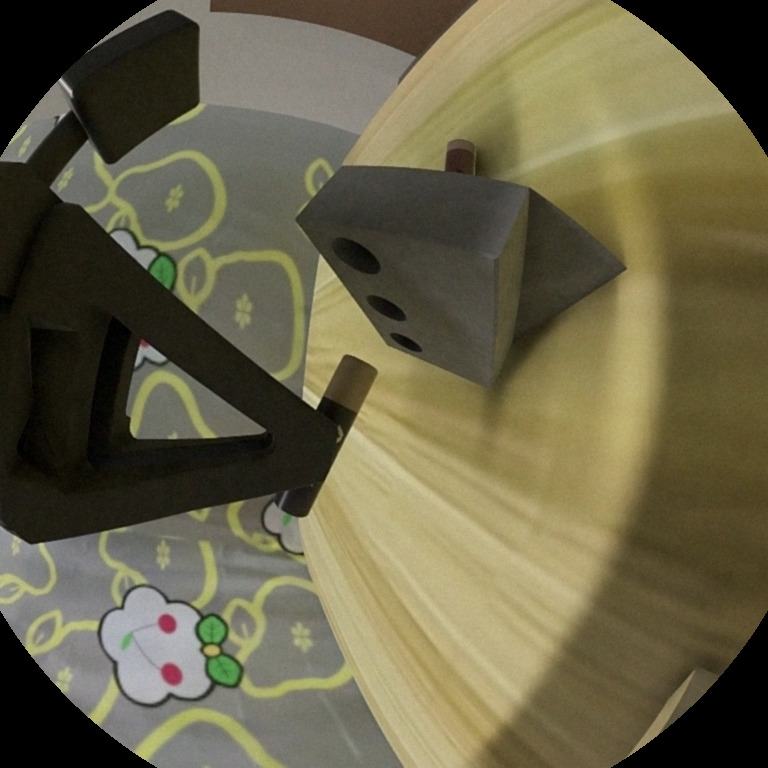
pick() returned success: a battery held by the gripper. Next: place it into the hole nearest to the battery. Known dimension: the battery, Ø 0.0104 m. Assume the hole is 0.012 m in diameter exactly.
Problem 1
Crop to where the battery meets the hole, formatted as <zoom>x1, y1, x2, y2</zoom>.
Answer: <zoom>280, 260, 470, 450</zoom>
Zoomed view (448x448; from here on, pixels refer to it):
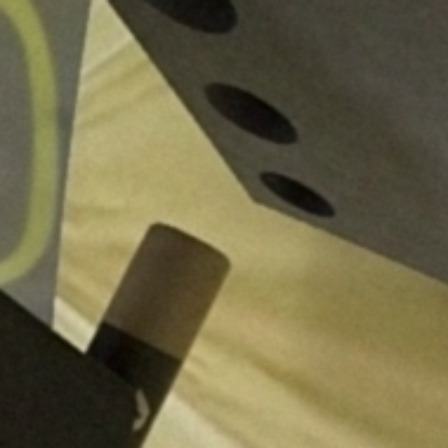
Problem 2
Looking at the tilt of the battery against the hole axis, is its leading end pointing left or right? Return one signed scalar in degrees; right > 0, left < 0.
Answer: -2.5
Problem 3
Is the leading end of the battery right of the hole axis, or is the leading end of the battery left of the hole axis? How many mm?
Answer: 2 mm right
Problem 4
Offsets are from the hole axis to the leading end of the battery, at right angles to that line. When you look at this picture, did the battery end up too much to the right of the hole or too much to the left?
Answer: right
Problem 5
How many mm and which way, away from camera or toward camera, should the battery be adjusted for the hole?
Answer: 3 mm toward the camera.
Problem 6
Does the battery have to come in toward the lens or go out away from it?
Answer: in
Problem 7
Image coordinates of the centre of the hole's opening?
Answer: x=250, y=114
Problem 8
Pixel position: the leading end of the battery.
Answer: x=192, y=242
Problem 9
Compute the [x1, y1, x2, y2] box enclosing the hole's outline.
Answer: [203, 82, 297, 144]
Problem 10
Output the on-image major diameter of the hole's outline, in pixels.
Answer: 107
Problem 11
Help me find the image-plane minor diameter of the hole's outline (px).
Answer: 36
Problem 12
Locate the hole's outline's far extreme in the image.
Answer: x=242, y=129
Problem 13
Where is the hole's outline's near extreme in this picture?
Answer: x=259, y=97
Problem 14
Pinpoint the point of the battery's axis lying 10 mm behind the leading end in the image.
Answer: x=151, y=322
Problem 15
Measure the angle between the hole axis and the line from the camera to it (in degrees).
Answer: 70.3
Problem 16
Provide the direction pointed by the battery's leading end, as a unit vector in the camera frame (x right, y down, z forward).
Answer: [0.44, -0.89, 0.12]
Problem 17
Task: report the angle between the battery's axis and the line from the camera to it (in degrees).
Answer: 81.7
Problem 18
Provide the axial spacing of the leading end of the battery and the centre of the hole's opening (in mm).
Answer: 15
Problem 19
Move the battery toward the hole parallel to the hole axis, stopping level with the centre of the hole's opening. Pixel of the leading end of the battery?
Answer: x=258, y=128
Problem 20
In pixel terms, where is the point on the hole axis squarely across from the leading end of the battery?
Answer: x=182, y=231
